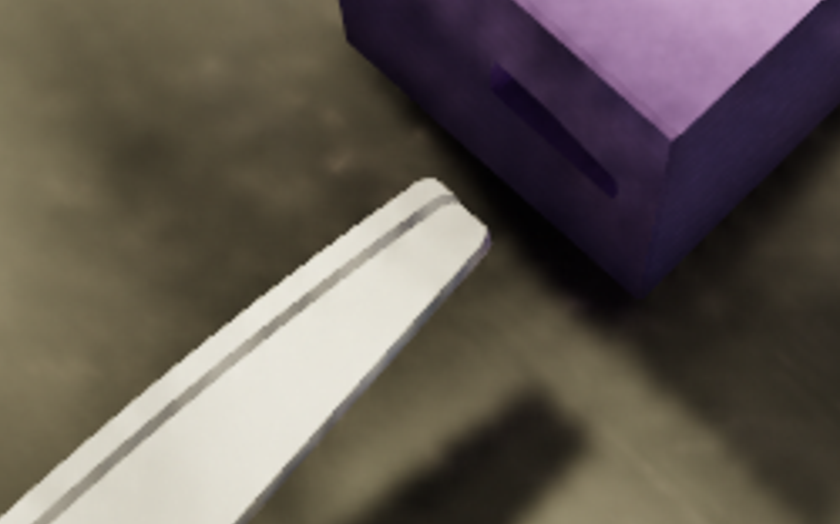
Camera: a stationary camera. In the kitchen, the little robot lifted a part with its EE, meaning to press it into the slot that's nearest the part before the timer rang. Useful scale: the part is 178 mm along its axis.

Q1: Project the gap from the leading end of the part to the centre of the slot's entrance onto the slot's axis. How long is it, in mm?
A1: 9 mm
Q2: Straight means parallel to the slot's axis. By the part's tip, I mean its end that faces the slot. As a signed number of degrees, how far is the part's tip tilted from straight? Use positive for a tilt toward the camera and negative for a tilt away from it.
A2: +3.9°
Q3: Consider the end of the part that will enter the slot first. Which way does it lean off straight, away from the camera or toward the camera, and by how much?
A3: Toward the camera, 3.9°
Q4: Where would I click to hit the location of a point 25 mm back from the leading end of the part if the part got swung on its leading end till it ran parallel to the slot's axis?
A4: (210, 436)
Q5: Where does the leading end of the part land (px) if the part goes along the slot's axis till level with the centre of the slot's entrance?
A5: (548, 127)
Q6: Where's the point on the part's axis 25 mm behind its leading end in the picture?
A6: (211, 438)
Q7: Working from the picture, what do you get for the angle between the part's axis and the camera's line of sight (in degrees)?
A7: 79.8°
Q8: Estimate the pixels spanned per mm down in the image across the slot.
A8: 13.2
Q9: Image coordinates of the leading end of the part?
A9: (461, 207)
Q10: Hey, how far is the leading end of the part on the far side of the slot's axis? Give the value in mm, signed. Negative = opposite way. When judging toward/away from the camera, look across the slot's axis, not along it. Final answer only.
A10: 0
